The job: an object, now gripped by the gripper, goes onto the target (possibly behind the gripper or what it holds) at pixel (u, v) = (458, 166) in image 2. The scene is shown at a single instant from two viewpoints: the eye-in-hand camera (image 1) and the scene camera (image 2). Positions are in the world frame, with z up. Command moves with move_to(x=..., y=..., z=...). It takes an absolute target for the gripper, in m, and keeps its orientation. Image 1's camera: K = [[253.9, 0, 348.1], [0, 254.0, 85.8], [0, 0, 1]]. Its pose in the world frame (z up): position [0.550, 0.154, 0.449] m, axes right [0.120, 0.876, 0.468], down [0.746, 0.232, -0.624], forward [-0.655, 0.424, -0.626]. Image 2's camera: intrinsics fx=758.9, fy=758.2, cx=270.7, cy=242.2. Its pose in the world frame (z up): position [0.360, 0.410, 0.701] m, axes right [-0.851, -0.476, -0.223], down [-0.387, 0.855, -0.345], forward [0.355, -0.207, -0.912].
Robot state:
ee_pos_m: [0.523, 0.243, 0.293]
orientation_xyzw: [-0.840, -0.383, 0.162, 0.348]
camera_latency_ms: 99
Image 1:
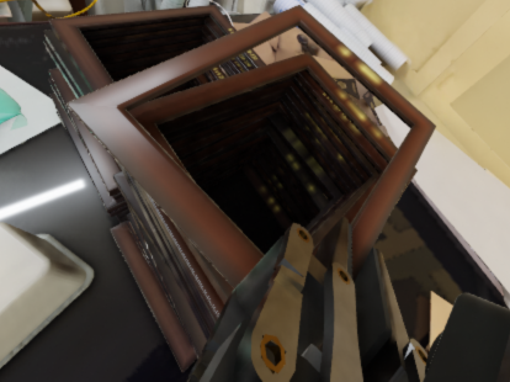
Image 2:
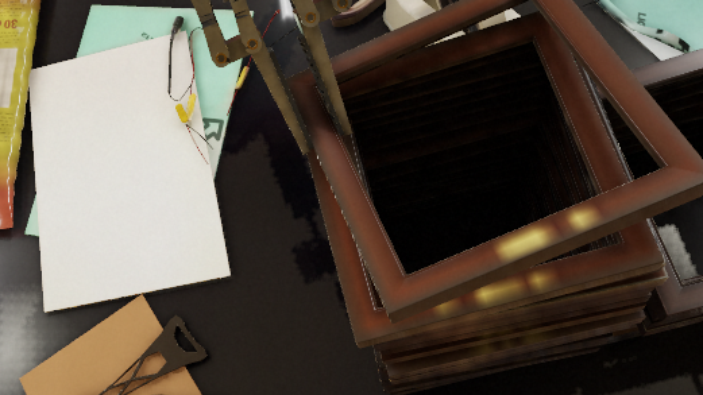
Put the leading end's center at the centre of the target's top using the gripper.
move_to(x=0.528, y=0.254, z=0.270)
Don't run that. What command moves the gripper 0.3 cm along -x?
move_to(x=0.520, y=0.243, z=0.293)
